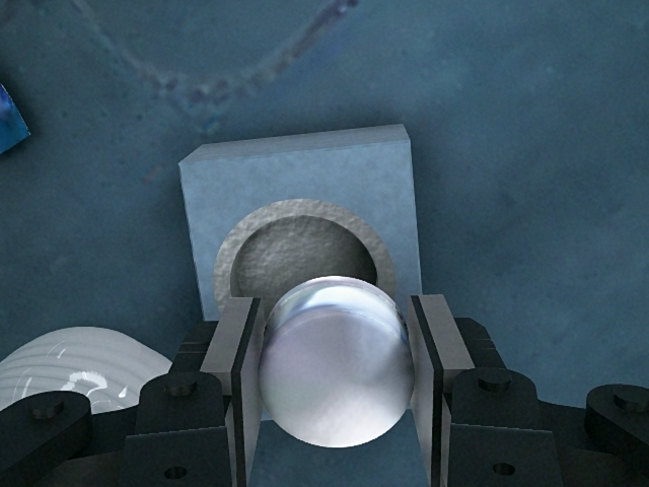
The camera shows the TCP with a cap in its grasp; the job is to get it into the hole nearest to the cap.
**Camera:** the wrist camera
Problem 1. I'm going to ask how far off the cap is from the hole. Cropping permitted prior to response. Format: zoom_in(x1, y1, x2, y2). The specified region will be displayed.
zoom_in(160, 110, 500, 450)
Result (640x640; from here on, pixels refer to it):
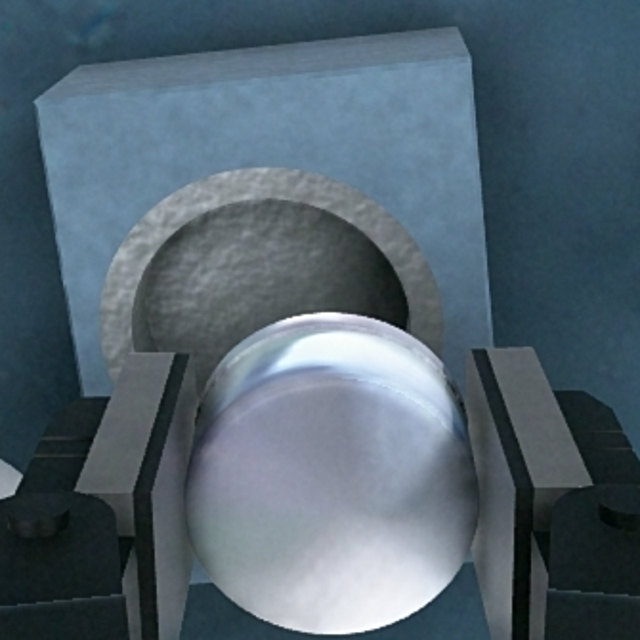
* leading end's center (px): [331, 431]
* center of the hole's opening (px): [270, 331]
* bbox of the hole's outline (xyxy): [132, 199, 410, 456]
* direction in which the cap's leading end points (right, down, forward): [0.02, -0.31, 0.95]
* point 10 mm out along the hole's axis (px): [265, 358]
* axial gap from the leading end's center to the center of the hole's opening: 22.2 mm
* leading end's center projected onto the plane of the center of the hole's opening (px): [336, 362]
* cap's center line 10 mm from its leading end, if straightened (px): [329, 468]
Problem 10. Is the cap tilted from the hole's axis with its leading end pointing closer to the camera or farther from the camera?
closer
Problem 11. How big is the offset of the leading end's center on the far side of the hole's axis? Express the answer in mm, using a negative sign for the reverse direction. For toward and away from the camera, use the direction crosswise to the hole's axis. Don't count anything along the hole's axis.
3.0
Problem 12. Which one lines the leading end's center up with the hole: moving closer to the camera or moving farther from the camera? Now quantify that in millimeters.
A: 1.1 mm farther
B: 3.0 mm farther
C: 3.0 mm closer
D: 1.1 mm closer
C
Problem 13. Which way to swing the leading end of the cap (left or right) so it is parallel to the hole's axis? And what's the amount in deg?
2° right
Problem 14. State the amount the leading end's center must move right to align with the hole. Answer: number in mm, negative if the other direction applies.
-8.8
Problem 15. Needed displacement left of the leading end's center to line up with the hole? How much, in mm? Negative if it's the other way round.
8.8
